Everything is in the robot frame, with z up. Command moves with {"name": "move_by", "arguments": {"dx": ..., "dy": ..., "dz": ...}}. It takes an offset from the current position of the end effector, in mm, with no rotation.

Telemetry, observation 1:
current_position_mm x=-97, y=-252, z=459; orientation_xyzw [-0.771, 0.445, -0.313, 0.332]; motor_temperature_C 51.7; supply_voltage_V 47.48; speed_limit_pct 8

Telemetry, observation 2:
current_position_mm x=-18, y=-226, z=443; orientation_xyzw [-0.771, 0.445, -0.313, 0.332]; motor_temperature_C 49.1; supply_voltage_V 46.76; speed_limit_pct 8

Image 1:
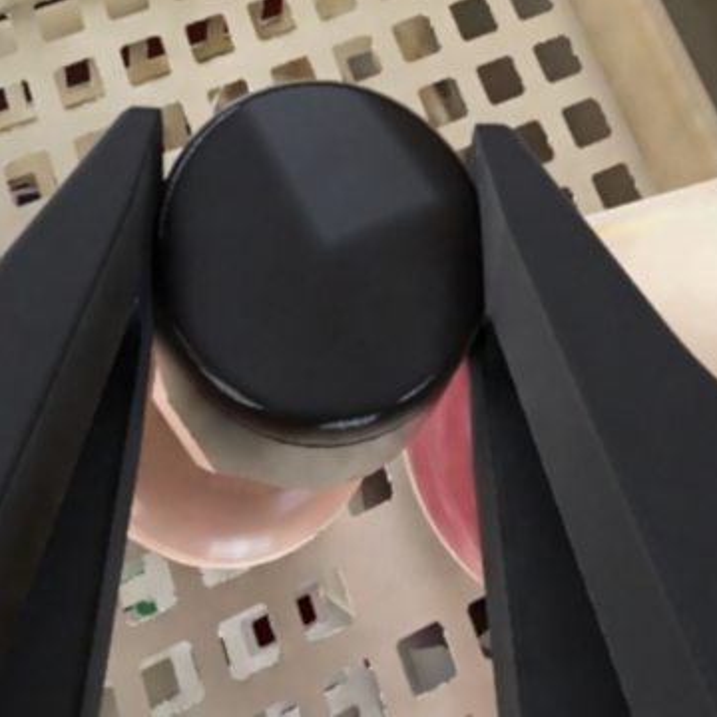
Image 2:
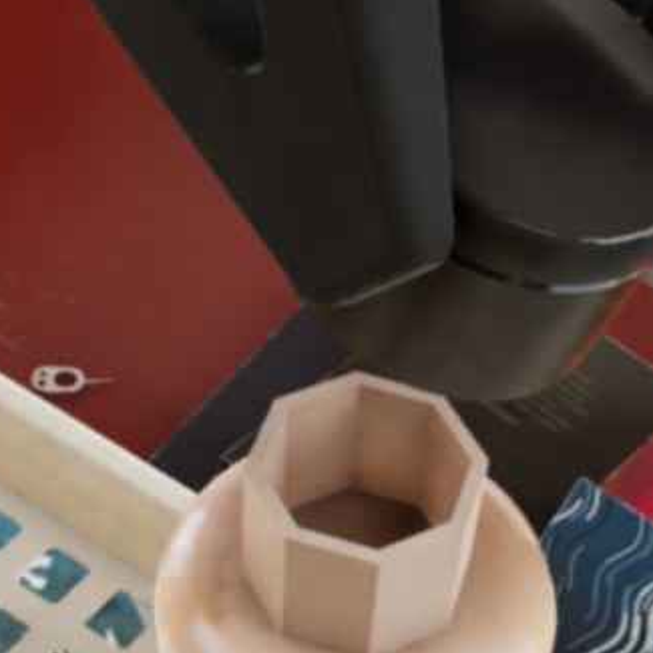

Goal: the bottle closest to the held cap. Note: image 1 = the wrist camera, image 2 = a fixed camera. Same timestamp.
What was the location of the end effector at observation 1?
x=-97, y=-252, z=459
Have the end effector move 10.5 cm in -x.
{"name": "move_by", "arguments": {"dx": -105, "dy": 0, "dz": 0}}
